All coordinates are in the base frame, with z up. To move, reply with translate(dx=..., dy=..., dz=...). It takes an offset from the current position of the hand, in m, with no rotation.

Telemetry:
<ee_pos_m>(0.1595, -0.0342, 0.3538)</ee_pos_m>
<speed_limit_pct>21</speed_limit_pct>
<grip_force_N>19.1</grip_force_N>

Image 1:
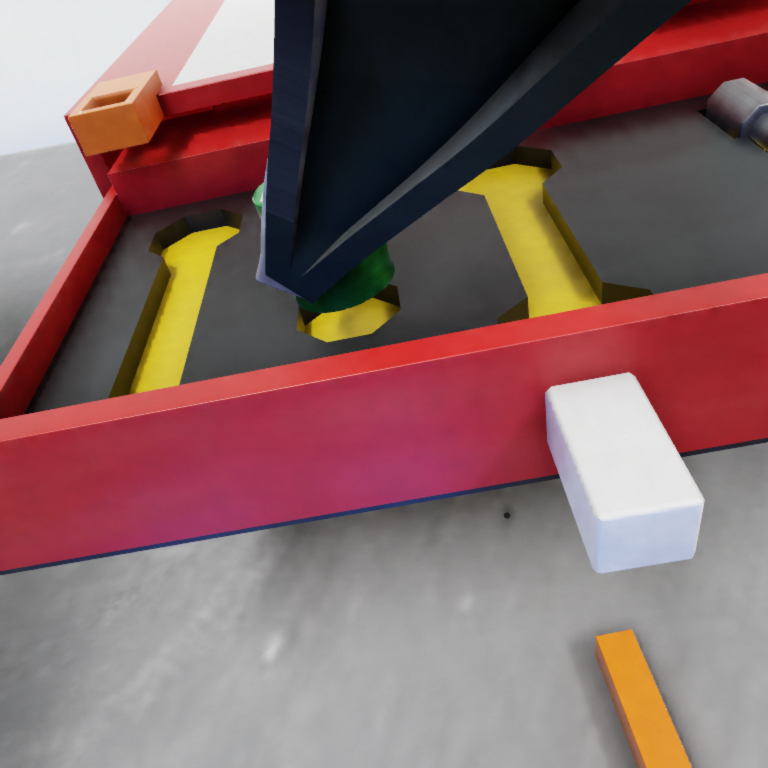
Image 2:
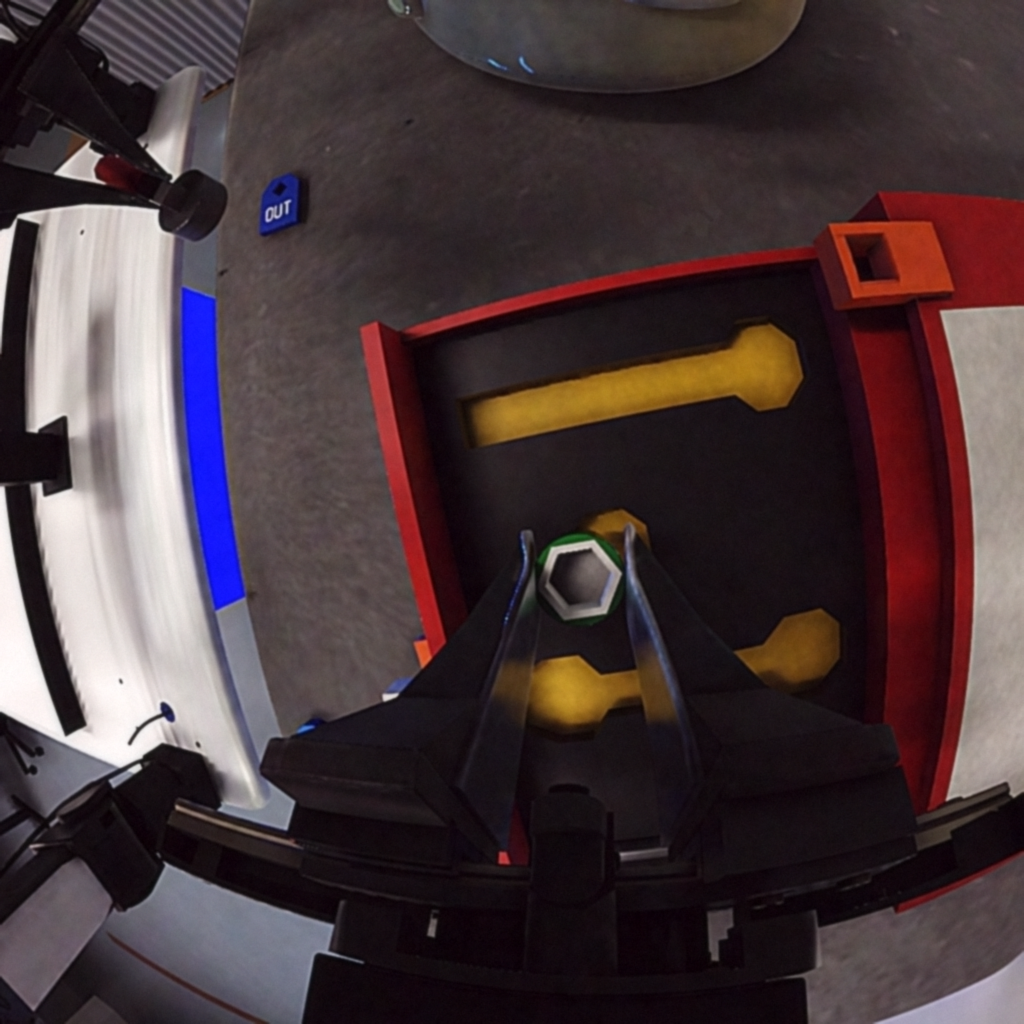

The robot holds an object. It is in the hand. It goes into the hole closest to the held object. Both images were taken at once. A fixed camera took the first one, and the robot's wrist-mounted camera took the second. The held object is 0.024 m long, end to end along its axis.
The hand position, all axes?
(0.1595, -0.0342, 0.3538)
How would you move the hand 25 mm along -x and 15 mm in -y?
translate(dx=-0.0250, dy=-0.0150, dz=0.0000)
